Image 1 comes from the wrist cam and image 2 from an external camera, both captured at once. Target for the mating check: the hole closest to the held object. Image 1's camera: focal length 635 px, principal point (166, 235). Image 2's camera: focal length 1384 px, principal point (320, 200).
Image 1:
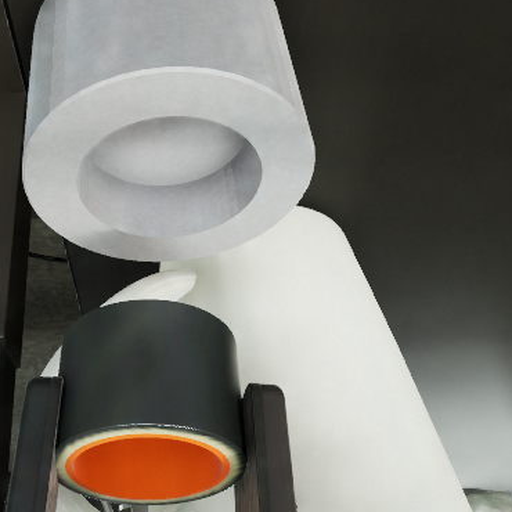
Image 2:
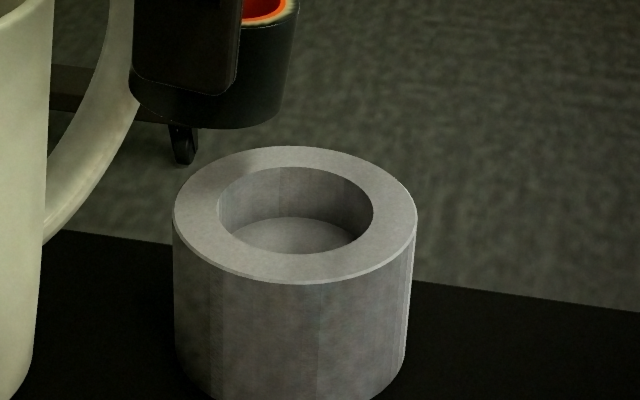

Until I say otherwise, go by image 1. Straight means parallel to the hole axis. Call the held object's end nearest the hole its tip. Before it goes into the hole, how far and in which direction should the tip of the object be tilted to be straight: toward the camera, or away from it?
7° toward the camera
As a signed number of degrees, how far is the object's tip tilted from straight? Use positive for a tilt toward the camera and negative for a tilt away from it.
-7°
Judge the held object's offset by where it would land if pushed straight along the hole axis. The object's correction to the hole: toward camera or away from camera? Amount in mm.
Toward camera, 23.1 mm.
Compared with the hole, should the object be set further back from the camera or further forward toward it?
Further forward
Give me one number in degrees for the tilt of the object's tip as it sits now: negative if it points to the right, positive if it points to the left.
-3°
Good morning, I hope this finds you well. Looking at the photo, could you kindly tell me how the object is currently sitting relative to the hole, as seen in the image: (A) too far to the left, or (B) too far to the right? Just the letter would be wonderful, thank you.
A
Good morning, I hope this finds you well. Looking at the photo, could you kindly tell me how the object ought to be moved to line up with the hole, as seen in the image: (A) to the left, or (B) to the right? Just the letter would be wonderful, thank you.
B
